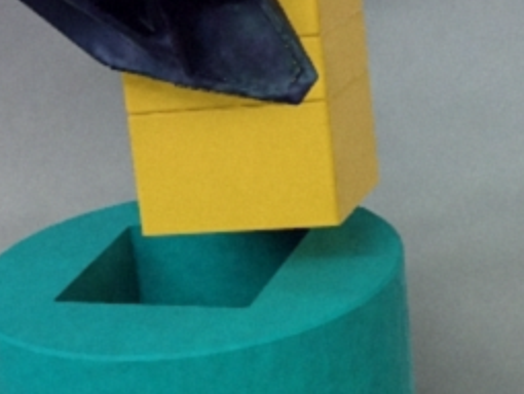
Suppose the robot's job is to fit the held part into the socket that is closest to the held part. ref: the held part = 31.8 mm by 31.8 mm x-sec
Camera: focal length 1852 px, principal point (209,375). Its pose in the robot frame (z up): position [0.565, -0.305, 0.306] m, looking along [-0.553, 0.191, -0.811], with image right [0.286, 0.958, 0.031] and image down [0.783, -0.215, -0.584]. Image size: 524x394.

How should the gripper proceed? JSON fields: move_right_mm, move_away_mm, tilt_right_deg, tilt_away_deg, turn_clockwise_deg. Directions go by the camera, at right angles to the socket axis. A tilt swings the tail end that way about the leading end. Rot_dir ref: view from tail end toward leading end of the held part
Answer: {"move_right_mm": -14.0, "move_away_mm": 0.9, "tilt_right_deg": 0, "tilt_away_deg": -8, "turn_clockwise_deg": 5}
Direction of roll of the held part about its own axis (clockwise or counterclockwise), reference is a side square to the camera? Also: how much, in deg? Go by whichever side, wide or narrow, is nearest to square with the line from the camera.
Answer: clockwise, 16 deg
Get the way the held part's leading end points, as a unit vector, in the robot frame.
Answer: [0.62, -0.04, -0.78]
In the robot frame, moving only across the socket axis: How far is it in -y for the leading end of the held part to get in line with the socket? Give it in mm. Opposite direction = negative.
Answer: 13
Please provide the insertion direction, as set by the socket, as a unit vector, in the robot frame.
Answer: [0.50, 0.00, -0.86]
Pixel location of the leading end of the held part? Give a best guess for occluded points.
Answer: (264,207)
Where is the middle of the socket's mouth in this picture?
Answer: (185,263)
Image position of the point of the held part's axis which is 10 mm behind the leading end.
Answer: (258,147)
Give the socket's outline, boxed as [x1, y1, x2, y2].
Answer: [51, 224, 311, 308]
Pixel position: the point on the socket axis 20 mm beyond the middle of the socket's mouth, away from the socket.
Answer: (169,148)
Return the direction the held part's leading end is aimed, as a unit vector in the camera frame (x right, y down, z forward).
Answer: [0.12, 0.95, 0.28]
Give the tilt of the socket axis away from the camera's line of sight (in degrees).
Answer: 69 deg
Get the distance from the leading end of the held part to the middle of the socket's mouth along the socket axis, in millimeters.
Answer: 8 mm
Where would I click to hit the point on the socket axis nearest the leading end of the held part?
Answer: (178,216)
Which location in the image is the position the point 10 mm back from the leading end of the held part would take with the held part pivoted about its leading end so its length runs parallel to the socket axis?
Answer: (258,149)
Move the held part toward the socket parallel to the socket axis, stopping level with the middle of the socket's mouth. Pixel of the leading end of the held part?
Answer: (270,255)
